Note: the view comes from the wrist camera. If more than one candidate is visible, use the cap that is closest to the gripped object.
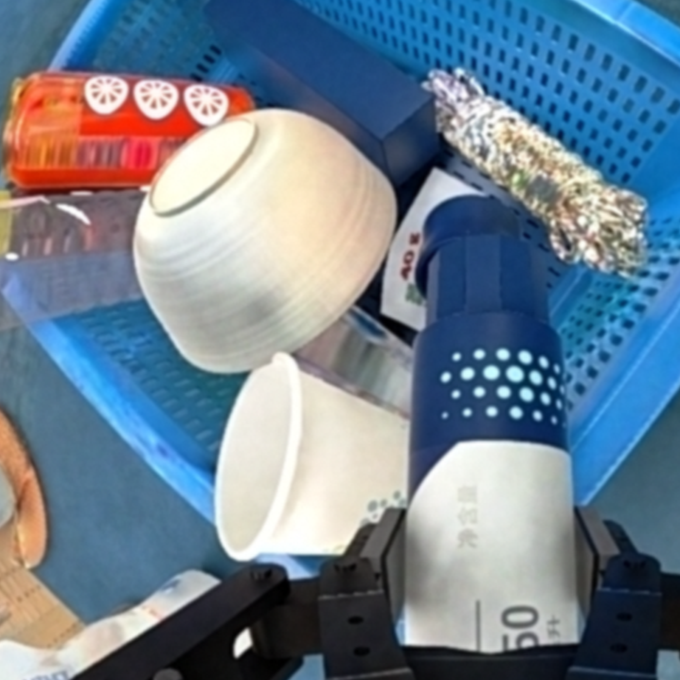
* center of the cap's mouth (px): (469,280)
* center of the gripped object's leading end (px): (487,269)
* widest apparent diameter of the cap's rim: 99 px
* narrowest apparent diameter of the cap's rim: 72 px
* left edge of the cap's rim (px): (419,278)
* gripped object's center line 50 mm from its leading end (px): (488,402)
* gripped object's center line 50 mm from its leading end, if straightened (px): (483,386)
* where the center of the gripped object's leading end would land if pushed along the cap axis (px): (489,226)
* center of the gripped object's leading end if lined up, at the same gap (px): (466,323)
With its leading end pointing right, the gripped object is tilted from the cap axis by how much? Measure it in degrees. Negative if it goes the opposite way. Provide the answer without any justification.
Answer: -2
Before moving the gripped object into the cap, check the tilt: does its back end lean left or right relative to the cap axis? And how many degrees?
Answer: right, 2°
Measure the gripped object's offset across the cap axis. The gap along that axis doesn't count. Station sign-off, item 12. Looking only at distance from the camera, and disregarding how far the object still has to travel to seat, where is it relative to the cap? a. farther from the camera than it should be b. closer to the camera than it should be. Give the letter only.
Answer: b
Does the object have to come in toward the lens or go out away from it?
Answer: out
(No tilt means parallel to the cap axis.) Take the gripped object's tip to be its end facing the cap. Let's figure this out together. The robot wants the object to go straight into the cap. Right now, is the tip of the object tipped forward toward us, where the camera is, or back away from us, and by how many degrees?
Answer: Forward toward us, 13 degrees.
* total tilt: 13°
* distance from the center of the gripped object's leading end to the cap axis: 30.8 mm
